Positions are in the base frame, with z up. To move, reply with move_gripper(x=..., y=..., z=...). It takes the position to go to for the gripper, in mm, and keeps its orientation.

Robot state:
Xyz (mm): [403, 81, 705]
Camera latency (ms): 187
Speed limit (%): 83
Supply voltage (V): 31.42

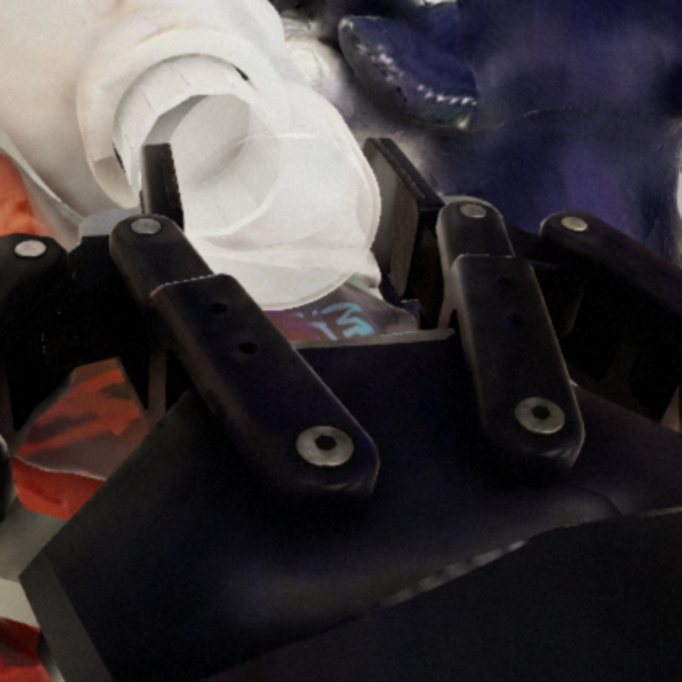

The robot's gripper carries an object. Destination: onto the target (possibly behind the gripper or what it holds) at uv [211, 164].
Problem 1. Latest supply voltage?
31.42 V
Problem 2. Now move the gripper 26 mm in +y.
move_gripper(x=403, y=107, z=705)
